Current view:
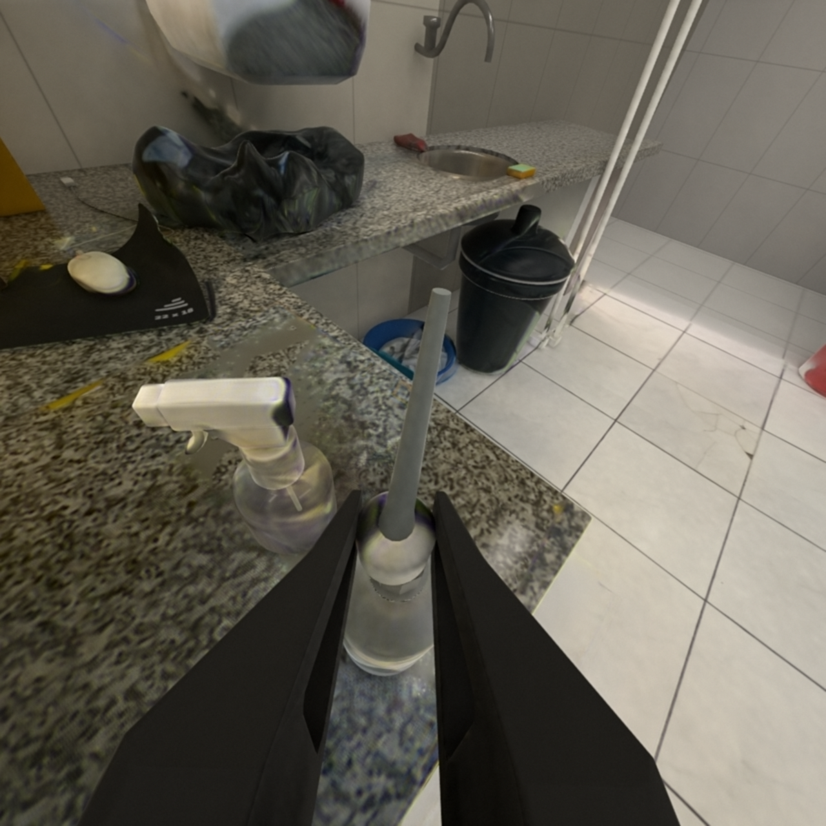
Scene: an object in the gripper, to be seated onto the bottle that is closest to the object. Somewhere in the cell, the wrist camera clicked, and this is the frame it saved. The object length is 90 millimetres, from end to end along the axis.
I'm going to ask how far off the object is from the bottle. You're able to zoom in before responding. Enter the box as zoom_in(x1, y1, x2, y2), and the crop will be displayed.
zoom_in(230, 410, 480, 660)
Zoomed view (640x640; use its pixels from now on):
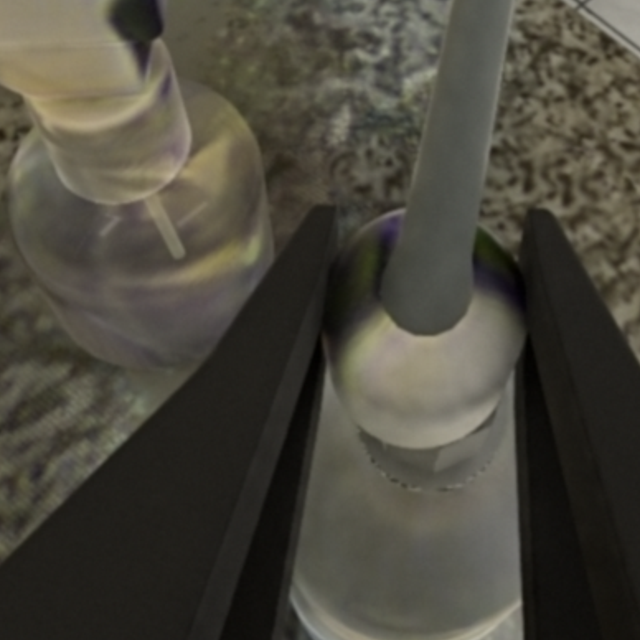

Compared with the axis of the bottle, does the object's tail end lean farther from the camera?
no

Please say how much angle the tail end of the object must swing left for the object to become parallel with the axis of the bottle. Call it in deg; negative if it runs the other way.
-1

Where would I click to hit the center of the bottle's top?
[440, 372]

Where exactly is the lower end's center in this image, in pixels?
[420, 347]

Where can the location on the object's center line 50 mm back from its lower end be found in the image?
[438, 191]

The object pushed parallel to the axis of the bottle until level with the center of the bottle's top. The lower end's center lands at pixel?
[416, 371]
